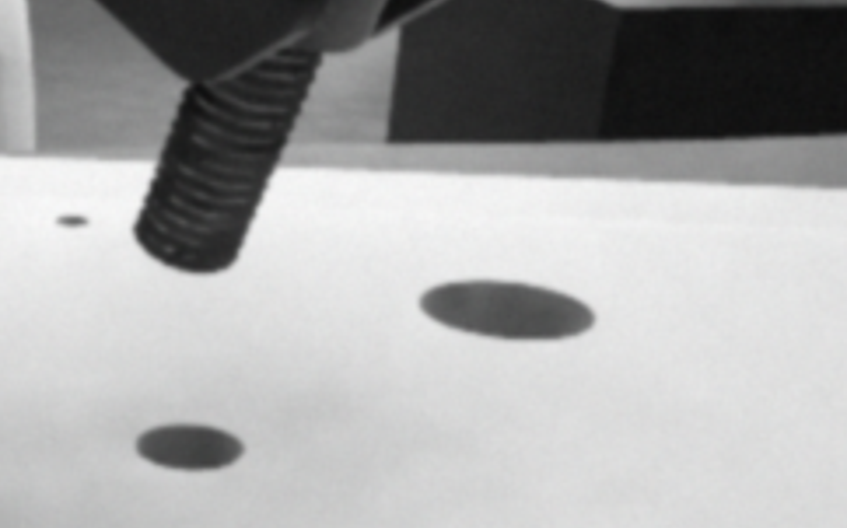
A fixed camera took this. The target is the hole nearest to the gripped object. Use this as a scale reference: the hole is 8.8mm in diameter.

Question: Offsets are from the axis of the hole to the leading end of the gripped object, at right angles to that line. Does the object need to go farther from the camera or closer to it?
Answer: Farther from the camera, by 1.5 mm.
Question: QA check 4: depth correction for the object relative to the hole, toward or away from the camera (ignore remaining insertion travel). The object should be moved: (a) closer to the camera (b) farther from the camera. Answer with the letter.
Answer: b
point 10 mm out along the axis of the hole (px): (197, 331)
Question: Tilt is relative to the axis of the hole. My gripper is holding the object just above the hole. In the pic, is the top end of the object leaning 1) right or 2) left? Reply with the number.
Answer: 1
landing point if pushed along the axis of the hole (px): (170, 452)
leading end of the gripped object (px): (183, 245)
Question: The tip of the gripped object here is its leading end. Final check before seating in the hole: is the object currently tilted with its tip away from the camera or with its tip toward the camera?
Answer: It is tilted with its tip 14° away from the camera.
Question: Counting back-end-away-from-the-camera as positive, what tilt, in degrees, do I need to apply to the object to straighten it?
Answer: 14 degrees
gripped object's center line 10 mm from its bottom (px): (229, 132)
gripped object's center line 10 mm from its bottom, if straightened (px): (192, 113)
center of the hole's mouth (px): (189, 445)
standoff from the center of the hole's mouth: 17.4 mm
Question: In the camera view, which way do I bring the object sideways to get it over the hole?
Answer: To the right
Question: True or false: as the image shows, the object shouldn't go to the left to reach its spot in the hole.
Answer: True
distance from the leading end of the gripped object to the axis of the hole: 2.1 mm
